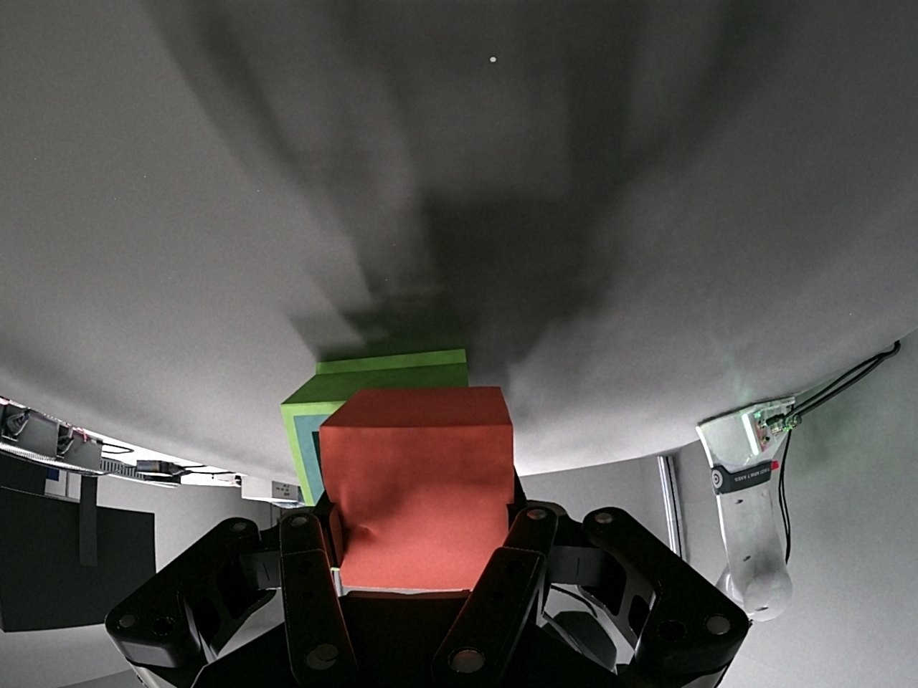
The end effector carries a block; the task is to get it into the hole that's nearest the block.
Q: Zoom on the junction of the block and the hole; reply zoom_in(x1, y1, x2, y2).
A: zoom_in(230, 210, 600, 580)
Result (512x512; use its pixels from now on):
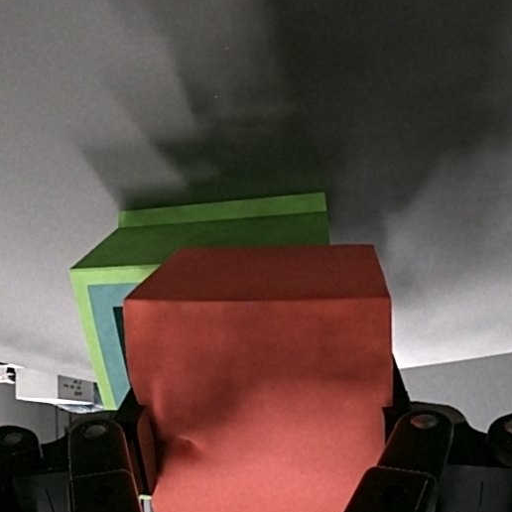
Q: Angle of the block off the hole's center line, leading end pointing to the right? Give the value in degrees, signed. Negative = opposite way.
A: 0.8
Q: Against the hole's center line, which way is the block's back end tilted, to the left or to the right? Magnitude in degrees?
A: 0.8° left
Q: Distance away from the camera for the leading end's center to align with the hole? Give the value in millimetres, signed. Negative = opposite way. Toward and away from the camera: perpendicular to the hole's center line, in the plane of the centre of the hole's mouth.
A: 26
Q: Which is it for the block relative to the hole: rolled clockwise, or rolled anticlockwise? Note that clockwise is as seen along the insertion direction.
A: clockwise
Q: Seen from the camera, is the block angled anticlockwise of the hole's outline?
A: No
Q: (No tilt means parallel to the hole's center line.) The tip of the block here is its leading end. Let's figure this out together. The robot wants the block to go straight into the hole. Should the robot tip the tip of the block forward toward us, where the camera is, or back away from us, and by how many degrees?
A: Forward toward us, 4.8 degrees.
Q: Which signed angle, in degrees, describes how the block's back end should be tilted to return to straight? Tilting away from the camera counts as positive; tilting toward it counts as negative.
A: +4.8°
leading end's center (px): [280, 343]
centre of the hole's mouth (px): [215, 388]
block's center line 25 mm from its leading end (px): [276, 378]
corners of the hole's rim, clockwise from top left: [110, 306], [296, 296], [315, 456], [150, 460]
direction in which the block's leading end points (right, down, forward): [-0.01, -0.12, 0.99]
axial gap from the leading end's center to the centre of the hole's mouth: 5 mm
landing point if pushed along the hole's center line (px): [281, 335]
